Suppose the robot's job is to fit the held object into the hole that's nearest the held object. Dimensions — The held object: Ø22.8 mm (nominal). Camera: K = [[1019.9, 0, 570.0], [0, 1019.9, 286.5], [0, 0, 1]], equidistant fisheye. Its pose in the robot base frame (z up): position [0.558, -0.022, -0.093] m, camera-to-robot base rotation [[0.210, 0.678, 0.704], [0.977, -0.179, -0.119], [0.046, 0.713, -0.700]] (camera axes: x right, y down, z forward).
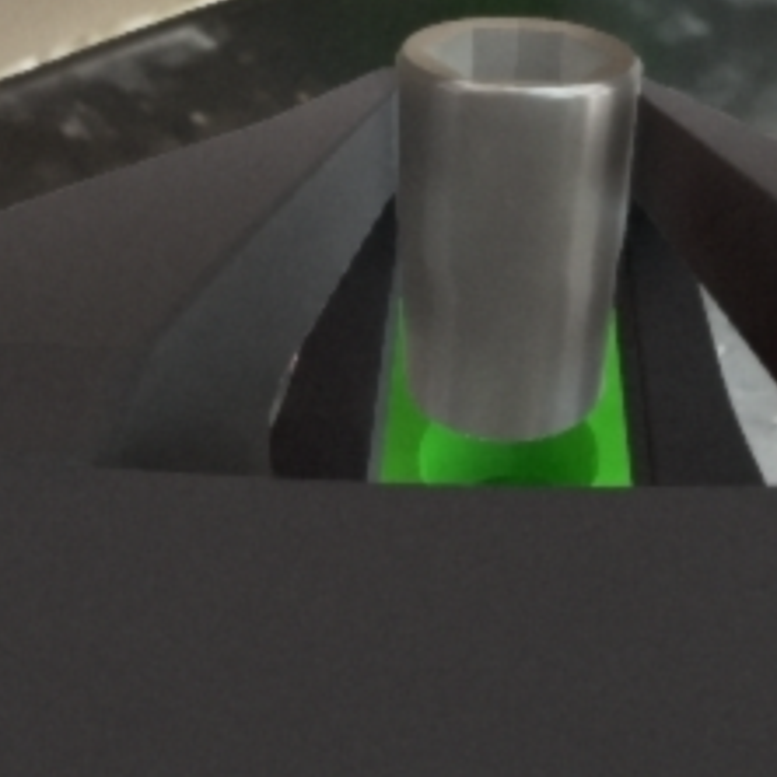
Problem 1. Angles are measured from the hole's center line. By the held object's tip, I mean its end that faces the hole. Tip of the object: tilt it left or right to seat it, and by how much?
Right by 3°

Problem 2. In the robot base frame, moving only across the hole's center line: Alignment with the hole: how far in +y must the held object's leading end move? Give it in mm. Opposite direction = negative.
0.1

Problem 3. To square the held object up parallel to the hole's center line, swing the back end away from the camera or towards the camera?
towards

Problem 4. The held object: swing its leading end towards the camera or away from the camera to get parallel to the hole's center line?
away

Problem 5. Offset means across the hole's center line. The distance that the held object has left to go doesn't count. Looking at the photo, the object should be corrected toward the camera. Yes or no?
No

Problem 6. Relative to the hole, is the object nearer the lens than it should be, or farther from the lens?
Nearer

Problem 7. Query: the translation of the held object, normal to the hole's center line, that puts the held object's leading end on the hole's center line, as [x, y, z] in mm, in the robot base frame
[0.0, 0.1, -8.1]

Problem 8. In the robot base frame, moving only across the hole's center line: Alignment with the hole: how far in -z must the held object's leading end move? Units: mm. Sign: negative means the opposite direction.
8.1
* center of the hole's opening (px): [508, 455]
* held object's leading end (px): [504, 383]
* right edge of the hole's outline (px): [599, 452]
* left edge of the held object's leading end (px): [404, 381]
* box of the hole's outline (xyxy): [418, 384, 599, 532]
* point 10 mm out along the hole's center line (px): [507, 409]
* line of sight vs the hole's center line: 35 degrees
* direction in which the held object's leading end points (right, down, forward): [-0.07, 0.86, 0.51]
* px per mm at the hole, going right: 7.4
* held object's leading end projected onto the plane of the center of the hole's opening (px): [508, 505]
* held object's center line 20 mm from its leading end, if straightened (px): [500, 251]
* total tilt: 15 degrees
